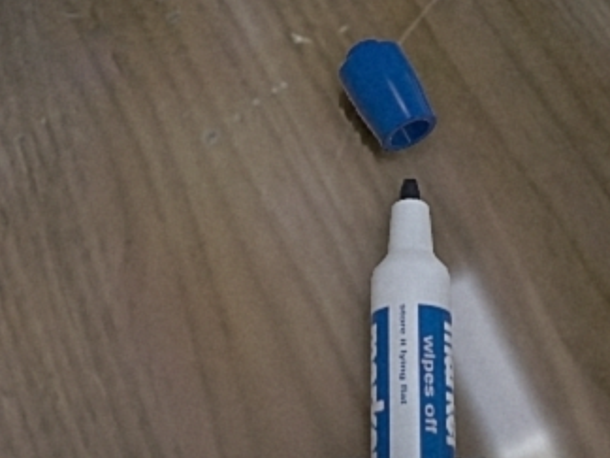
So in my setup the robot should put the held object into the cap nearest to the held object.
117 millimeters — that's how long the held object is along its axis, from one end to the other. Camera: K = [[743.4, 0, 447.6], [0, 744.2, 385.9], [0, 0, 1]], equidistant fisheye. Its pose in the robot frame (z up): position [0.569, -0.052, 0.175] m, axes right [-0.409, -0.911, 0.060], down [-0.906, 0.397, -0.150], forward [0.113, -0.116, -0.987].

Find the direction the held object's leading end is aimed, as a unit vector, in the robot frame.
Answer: [0.92, -0.39, -0.07]
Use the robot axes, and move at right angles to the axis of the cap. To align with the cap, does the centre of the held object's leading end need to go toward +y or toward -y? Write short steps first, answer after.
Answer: Move to the right ≈ 5.6 mm, along [0.05, -0.97, 0.22]
Move further from the camera ≈ 1.5 mm, along [0.01, -0.22, -0.97]
y: 5.6 × -0.97 + 1.5 × -0.22 = -5.8 mm
Final answer: -y
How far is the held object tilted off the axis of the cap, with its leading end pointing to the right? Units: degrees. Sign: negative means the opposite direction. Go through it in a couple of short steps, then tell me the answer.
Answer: Leading end at (407, 176)
50 mm back along its center line: (409, 377)
If it were straight, that would be at (505, 357)
The difference has a component of 91.3 px to the left
At about 4.44 px/mm, that's 91.3 / 4.44 = 20.6 mm
Its back end leans asin(20.6 / 50) = 24° that way, so its leading end points to the right
Final answer: +24
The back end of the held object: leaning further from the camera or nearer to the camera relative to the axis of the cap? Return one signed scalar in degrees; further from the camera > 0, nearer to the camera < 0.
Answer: -11
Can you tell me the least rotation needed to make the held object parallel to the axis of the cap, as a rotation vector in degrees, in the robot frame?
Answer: [0, -4, 26]
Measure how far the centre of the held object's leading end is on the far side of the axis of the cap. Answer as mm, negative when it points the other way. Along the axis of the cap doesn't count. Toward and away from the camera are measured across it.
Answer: -1.5
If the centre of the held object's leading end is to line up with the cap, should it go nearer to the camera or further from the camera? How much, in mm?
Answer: 1.5 mm further
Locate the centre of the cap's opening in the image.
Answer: (410, 133)
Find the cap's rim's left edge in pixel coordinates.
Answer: (391, 143)
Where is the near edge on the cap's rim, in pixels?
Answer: (406, 125)
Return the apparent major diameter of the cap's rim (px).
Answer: 43
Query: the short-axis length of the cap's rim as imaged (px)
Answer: 18
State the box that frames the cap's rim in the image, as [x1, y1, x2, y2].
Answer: [391, 120, 429, 146]
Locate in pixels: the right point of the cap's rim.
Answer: (429, 123)
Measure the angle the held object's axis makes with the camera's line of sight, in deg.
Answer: 61
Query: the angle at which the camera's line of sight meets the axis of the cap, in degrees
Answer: 65
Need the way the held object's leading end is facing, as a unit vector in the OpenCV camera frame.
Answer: [-0.02, -0.97, 0.22]
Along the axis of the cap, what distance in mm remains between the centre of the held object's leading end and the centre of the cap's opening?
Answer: 10.6 mm
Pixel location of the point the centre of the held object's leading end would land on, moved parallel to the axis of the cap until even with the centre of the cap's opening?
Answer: (389, 142)
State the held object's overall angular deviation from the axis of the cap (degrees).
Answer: 26
